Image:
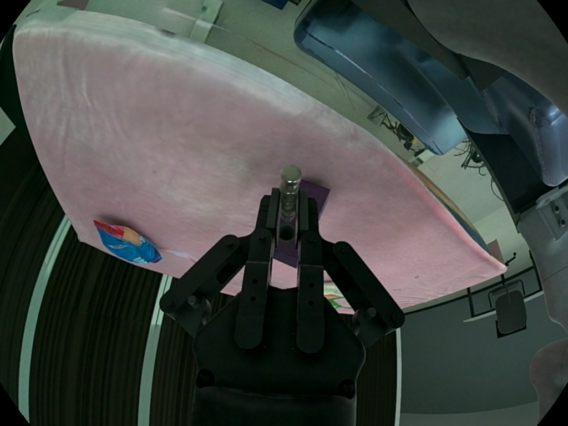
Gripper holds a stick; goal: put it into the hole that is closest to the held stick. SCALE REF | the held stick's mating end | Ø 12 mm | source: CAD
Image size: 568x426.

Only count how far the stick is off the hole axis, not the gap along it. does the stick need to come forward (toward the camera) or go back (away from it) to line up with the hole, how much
back, 5 mm
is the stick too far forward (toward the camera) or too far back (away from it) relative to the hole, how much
too far forward, 5 mm
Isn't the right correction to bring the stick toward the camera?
No
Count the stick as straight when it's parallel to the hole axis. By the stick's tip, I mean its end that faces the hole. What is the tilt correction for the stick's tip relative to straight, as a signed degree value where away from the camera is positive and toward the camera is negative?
-16°
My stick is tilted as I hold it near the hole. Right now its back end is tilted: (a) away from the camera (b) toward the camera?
b
